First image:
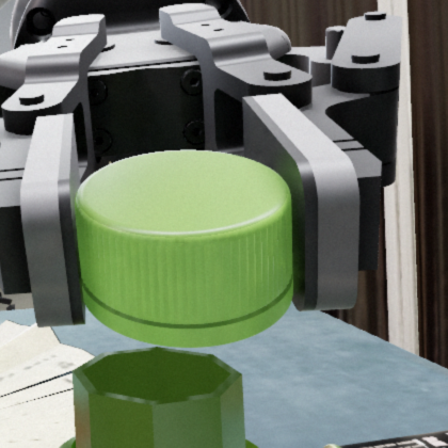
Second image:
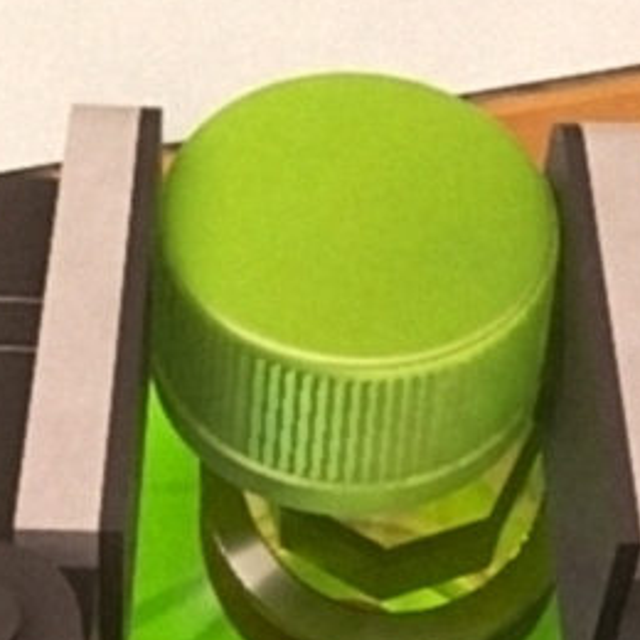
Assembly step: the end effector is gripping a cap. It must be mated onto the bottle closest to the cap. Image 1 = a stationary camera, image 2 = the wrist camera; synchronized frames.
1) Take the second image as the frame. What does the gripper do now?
Swing the cap's top 20° closer to the camera, pivoting on its leading end. Move the cap 4.9 mm right. Then push it straight on.
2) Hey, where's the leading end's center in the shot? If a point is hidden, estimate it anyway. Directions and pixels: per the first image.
(183, 283)
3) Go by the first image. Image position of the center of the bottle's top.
(154, 372)
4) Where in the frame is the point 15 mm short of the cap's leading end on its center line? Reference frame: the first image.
(178, 190)
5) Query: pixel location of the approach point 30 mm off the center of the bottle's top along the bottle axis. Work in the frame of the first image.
(144, 171)
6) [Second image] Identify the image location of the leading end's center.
(346, 347)
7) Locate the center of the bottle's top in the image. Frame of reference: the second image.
(400, 410)
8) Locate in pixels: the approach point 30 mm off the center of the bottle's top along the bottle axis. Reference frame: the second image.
(421, 280)
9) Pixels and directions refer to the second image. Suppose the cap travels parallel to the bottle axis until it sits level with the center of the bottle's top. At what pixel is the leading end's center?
(341, 400)
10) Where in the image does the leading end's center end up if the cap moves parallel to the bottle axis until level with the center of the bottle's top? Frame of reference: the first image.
(188, 373)
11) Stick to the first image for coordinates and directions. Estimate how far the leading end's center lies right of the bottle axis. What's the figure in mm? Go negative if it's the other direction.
4.9
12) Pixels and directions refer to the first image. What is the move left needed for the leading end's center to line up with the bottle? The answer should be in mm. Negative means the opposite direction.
4.9
